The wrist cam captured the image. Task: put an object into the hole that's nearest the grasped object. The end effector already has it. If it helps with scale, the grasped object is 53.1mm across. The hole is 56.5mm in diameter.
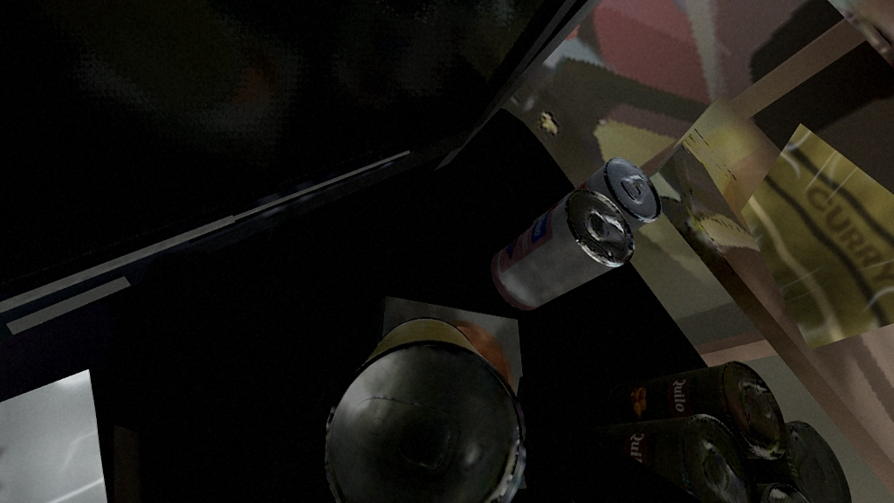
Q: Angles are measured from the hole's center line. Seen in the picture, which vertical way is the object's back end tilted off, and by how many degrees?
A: Down, 13°

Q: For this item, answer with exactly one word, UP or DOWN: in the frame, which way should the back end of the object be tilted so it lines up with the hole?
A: UP

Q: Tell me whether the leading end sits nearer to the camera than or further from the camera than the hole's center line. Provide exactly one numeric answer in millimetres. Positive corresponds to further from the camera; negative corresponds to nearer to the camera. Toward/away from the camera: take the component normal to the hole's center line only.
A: -33.4

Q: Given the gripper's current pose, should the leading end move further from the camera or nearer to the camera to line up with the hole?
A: further

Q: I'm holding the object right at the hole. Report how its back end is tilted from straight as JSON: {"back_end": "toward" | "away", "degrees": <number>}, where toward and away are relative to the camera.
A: {"back_end": "toward", "degrees": 30}

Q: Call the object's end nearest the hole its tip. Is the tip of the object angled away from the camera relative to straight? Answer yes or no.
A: yes

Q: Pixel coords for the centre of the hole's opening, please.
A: [466, 375]

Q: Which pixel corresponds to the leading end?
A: [424, 371]

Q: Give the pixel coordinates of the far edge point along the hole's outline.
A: [503, 359]

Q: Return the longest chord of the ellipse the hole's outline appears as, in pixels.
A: 105

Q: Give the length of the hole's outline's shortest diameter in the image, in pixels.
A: 85

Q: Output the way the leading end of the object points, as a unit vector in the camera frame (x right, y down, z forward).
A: [-0.06, 0.10, 0.99]

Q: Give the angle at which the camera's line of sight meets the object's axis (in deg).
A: 12

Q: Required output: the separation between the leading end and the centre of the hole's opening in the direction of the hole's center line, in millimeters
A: 19.9

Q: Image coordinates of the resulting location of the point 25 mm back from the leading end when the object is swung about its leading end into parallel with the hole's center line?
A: [447, 361]

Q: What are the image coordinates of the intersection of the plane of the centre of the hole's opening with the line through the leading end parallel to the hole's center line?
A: [409, 378]
